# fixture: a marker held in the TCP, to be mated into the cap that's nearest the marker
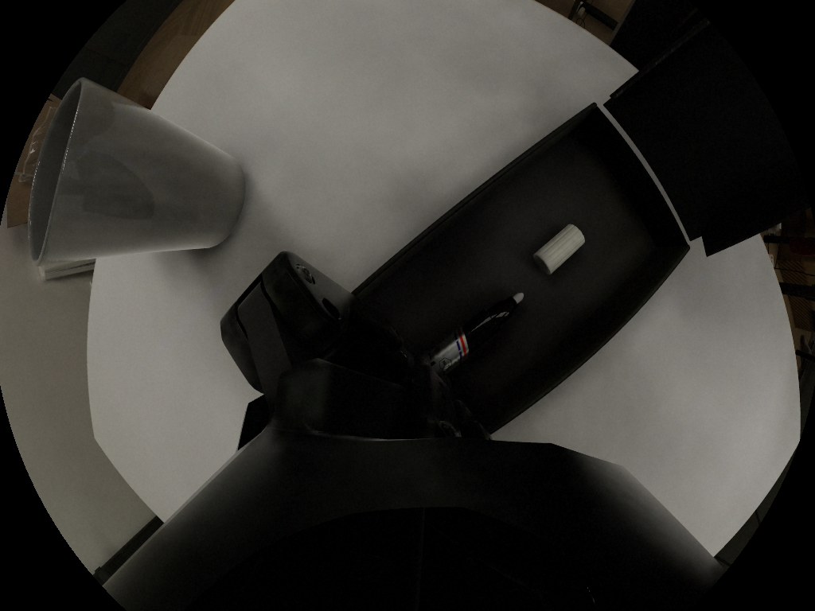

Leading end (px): (523, 293)
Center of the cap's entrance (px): (541, 264)
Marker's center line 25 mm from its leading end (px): (486, 324)
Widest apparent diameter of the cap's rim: 22 px
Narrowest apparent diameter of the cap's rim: 6 px
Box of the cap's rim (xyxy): [534, 256, 548, 273]
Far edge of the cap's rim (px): (539, 267)
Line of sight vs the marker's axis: 81°
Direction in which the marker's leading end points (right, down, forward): [0.75, -0.63, -0.18]
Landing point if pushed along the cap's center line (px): (546, 273)
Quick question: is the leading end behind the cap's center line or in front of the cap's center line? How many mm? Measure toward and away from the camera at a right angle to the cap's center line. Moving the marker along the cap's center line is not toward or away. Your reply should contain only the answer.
Behind, 1.6 mm
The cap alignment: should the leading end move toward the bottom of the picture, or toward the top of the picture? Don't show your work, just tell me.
Up
